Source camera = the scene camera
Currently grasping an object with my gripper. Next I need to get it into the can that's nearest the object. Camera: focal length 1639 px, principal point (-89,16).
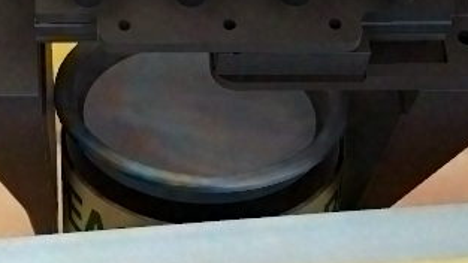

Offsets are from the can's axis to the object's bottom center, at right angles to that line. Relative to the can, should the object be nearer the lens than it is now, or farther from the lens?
Nearer
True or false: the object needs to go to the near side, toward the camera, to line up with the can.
True
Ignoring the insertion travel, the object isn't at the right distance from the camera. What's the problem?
It's too far from the camera.
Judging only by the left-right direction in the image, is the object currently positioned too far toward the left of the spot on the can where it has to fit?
Yes
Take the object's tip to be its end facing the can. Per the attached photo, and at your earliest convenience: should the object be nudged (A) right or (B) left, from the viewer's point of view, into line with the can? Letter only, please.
A
